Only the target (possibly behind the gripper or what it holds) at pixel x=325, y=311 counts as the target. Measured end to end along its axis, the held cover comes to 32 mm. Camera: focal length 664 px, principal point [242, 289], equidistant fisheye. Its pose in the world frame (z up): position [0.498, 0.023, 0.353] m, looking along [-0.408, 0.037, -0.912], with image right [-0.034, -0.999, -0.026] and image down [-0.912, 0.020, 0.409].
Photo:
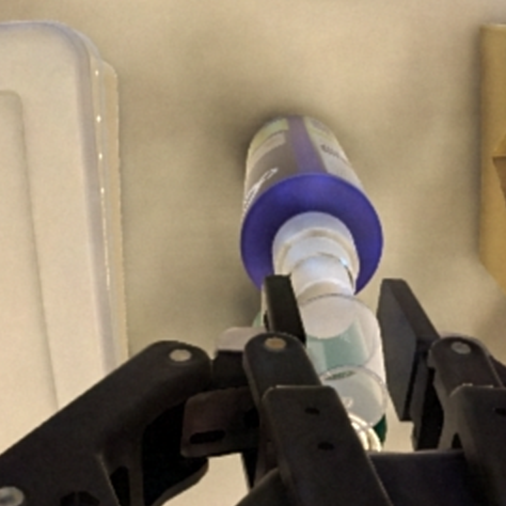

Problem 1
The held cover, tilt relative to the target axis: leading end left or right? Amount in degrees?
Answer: Left, 1°
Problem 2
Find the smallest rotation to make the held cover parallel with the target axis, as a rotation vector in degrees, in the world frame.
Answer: [-1, -1, 0]
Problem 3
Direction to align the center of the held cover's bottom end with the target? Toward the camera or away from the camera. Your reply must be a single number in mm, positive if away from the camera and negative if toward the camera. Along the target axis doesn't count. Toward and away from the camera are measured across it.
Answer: -3
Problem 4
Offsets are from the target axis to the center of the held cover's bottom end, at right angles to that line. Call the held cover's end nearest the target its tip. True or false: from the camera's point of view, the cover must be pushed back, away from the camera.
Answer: False
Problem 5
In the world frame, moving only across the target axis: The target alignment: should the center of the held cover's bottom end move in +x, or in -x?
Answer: +x
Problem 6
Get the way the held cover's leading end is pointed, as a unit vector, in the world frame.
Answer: [-0.01, 0.02, -1.00]
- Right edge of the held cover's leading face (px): [379, 327]
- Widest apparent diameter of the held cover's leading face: 98 px
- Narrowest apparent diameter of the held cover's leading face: 86 px
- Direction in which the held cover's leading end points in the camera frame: [0.01, -0.40, 0.92]
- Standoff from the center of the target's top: 10 mm
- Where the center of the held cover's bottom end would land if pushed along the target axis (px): [327, 320]
